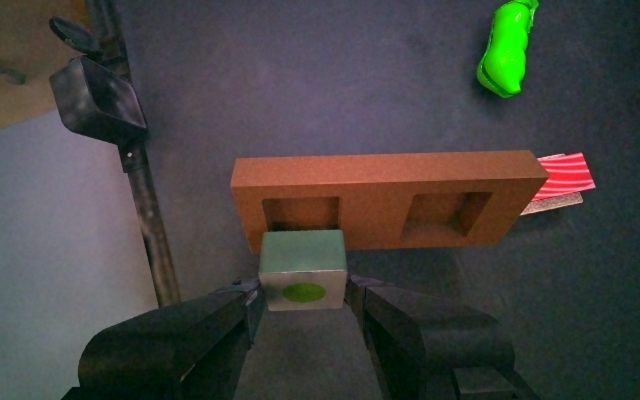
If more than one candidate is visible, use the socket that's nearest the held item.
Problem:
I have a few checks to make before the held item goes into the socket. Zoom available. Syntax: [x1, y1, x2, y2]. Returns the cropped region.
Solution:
[200, 160, 360, 320]
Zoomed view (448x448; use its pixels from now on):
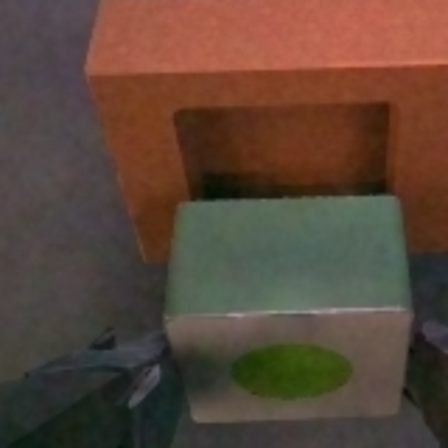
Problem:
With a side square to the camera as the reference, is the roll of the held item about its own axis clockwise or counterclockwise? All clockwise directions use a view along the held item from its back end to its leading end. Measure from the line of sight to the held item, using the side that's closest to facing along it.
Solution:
counterclockwise
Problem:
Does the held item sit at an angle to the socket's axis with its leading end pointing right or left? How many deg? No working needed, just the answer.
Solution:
0°
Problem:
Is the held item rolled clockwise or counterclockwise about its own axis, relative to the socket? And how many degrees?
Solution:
0°
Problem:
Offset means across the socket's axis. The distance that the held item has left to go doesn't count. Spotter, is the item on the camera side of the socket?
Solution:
No
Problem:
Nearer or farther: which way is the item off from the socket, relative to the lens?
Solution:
Farther
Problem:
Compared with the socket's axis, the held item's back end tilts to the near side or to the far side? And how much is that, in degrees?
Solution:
near side, 1°
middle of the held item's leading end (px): (292, 259)
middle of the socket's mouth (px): (290, 176)
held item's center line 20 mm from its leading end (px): (292, 363)
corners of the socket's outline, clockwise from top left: (170, 108), (400, 101), (390, 232), (199, 239)
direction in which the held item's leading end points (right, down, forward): [-0.04, -0.73, 0.68]
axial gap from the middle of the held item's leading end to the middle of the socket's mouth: 13 mm
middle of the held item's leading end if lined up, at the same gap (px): (291, 235)
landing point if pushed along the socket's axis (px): (291, 201)
